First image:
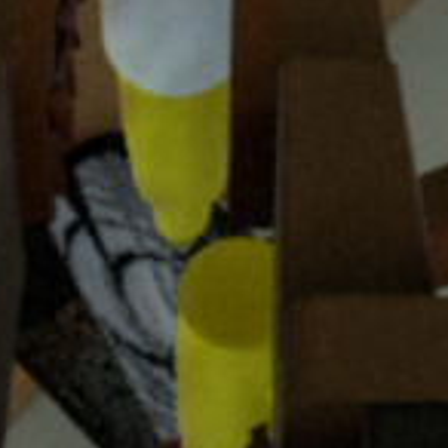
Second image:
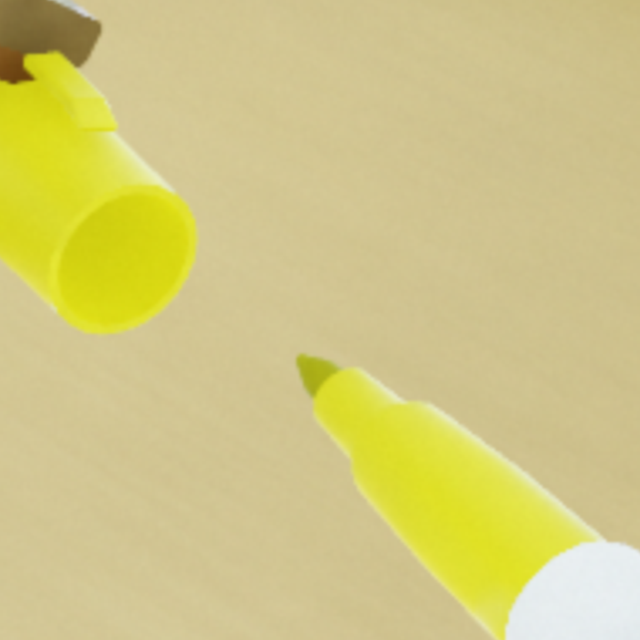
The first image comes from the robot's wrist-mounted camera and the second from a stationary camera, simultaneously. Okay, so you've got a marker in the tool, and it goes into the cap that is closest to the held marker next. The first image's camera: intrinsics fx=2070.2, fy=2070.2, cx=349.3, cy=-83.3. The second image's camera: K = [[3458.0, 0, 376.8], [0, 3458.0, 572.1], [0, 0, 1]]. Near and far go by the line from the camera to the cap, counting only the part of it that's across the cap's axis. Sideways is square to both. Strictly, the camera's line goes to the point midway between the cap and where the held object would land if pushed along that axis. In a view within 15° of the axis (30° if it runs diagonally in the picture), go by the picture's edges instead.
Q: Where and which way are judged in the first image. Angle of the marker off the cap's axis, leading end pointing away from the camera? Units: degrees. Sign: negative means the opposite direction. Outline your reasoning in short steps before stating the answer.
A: Leading end at [182, 247]
30 mm back along its center line: [177, 79]
If it were straight, that would be at [180, 77]
The difference has a component of 1.9 px closer to the camera
At about 9.84 px/mm, that's 1.9 / 9.84 = 0.2 mm
Its back end leans asin(0.2 / 30) = 0° that way
Final answer: 0

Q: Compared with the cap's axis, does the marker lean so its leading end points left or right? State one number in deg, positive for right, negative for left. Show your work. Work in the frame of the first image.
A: Leading end at [182, 247]
30 mm back along its center line: [177, 79]
If it were straight, that would be at [180, 77]
The difference has a component of 2.6 px left
At about 11.75 px/mm, that's 2.6 / 11.75 = 0.2 mm
Its back end leans asin(0.2 / 30) = 0° that way
Final answer: 0

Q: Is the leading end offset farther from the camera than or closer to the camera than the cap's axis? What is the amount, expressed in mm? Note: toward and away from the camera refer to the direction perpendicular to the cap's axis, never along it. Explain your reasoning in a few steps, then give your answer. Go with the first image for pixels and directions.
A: The first image: leading end at [182, 247], cap at [241, 293]
The second image: leading end at [300, 359], cap at [123, 259]
Let g be the gap along the axis, d the offset away from the first image's camera, and s the offset to the right in the first image
s ≈ -6.0 mm
In the first image it looks 4.2 mm out along the axis: 0.46 g + 0.89 d + 0.03 s = 4.2
In the second image it looks 14.9 mm out along the axis: 0.66 g + 0.07 d - 0.75 s = 14.9
Solving: g = 16.1 mm, d = -3.4 mm
Final answer: 3.4 mm closer

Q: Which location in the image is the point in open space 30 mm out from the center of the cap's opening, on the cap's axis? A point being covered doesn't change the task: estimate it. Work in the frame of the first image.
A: [246, 142]

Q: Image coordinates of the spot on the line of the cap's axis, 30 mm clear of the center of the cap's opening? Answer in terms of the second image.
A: [322, 452]

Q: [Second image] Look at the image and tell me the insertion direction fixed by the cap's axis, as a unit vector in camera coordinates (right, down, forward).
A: [-0.53, -0.52, 0.67]

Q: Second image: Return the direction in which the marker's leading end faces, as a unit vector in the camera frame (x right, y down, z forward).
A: [-0.54, -0.52, 0.66]

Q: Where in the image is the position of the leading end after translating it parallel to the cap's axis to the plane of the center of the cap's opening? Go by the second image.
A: [197, 261]

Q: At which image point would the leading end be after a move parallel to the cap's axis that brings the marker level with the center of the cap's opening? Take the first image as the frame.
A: [182, 322]
